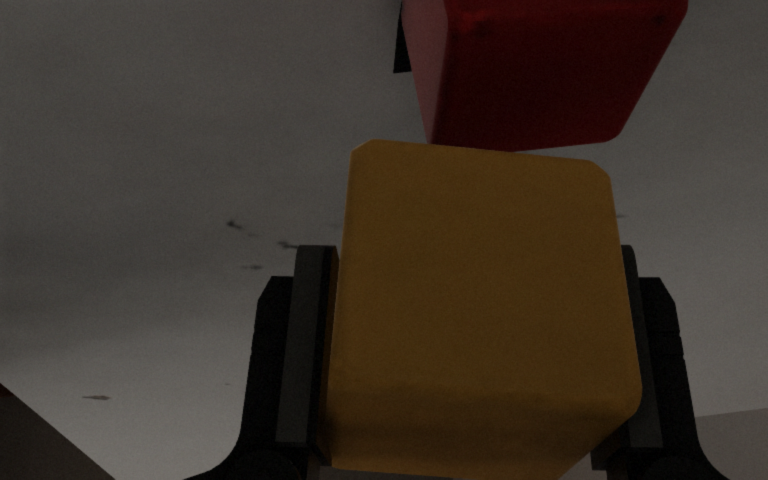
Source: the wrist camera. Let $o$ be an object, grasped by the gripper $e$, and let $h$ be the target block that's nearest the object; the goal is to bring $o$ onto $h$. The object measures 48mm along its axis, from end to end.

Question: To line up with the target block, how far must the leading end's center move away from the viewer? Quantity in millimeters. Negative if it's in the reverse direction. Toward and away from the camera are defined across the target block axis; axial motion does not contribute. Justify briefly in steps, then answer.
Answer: Leading end at [459, 217], target block at [548, 93]
Gap along the axis ≈ 23.5 mm
Pushed straight on, it lands at [439, 126]
Its miss has a component of 1.0 px away from the viewer
Scale that way ≈ 2.6 px/mm
Offset = 1.0 / 2.6 = 0.4 mm
Answer: -0.4
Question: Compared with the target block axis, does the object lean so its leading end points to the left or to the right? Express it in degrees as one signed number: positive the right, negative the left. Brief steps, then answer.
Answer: Leading end at [459, 217]
30 mm back along its center line: [460, 349]
If it were straight, that would be at [489, 354]
The difference has a component of 24.7 px to the left
At about 5.29 px/mm, that's 24.7 / 5.29 = 4.7 mm
Its rear end leans asin(4.7 / 30) = 9° that way, so its leading end points to the right
Answer: 9
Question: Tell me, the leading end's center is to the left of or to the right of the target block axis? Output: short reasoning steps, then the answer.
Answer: Leading end at [459, 217], target block at [548, 93]
Gap along the axis ≈ 23.5 mm
Pushed straight on, it lands at [439, 126]
Its miss has a component of 113.5 px to the left
Scale that way ≈ 4.62 px/mm
Offset = 113.5 / 4.62 = 24.6 mm
Answer: left
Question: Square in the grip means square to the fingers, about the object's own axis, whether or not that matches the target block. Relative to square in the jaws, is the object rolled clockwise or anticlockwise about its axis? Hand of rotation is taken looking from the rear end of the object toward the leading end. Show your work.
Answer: Across its leading end, its midline runs from [346, 206] to [570, 227]
Square in the fingers, that would run from [347, 215] to [574, 218]
So it's rolled about 8° clockwise
Answer: clockwise
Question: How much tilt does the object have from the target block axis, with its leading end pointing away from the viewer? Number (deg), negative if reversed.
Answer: 9
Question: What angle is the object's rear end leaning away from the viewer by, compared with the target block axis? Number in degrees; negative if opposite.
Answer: -9
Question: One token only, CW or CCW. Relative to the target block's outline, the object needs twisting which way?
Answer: CCW
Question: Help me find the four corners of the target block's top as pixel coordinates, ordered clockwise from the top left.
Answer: [454, 24], [697, 3], [618, 144], [430, 164]
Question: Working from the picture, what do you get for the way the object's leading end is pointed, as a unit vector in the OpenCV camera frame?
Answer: [0.05, -0.84, 0.54]
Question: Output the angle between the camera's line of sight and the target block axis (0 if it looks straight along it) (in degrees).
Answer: 55°
